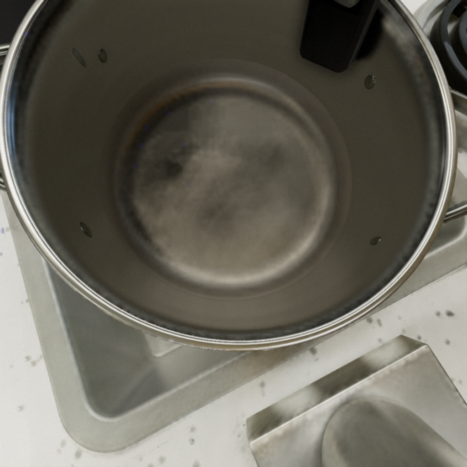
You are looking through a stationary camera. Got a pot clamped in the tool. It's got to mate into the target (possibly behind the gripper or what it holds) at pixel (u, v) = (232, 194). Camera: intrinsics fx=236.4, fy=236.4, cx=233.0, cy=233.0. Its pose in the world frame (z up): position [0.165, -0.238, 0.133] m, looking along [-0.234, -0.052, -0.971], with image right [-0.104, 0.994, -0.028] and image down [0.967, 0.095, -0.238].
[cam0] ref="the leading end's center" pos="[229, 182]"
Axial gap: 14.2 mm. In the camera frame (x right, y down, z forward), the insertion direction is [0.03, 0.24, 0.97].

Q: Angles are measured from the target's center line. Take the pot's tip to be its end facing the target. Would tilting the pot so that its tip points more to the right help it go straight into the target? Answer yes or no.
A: yes
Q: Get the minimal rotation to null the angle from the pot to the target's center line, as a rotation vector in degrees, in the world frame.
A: [7, -6, 0]
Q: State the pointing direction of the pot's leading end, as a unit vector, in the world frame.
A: [-0.10, -0.13, -0.99]
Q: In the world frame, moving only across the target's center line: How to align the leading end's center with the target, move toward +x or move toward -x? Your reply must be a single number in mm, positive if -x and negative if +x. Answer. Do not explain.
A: -1.0
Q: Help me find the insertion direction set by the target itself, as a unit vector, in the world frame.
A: [0.00, 0.00, -1.00]
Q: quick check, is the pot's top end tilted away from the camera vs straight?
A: no
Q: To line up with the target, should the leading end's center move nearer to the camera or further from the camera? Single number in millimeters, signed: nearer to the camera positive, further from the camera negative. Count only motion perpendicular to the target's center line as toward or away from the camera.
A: 1.1
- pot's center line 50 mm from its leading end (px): [240, 130]
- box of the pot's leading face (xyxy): [128, 92, 323, 281]
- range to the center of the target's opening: 14.2 cm
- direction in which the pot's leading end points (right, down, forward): [-0.09, 0.13, 0.99]
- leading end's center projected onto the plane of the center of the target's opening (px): [230, 193]
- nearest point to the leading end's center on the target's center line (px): [231, 184]
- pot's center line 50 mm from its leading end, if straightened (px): [223, 115]
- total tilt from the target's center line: 9°
